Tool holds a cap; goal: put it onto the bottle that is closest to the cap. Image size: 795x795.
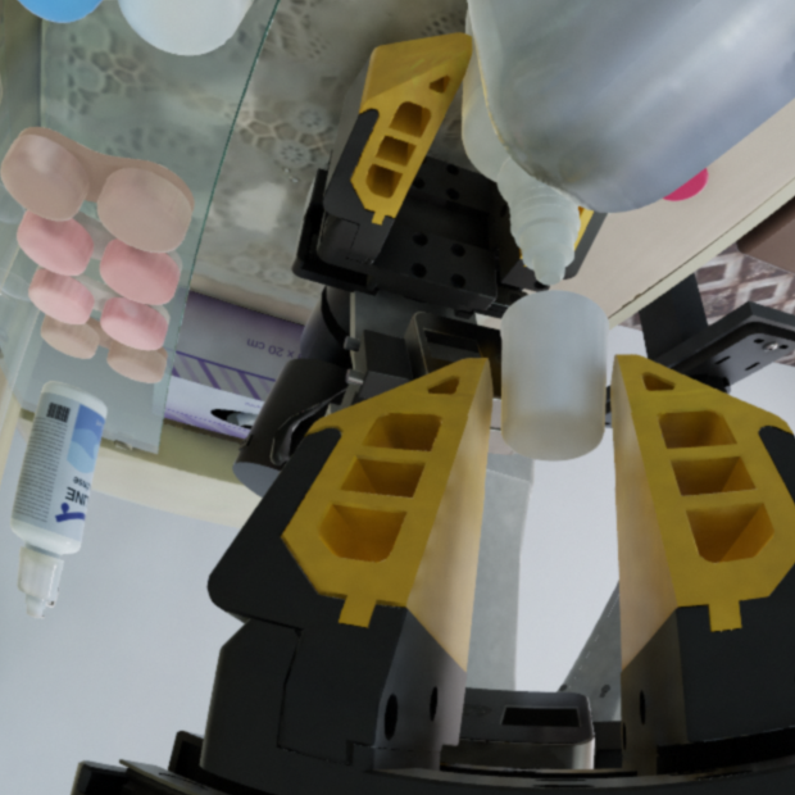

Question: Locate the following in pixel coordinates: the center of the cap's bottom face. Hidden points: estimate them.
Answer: (554, 327)
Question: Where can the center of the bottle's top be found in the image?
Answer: (550, 279)
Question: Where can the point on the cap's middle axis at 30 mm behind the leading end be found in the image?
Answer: (552, 438)
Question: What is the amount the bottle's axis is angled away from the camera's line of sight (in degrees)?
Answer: 58.2 degrees
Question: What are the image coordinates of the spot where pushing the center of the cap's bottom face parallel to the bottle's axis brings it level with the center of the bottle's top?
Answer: (550, 281)
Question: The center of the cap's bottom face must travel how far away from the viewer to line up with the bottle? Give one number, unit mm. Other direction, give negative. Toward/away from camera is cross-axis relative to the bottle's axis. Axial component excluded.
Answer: -0.5
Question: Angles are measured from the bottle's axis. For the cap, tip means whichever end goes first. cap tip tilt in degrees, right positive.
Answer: 4.9
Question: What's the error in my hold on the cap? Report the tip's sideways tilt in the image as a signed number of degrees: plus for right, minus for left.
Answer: 4.9°
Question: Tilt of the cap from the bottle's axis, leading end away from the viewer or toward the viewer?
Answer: away
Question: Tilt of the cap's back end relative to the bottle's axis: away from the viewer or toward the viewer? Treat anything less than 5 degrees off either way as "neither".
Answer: toward
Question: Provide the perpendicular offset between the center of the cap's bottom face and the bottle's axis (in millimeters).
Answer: 0.6 mm
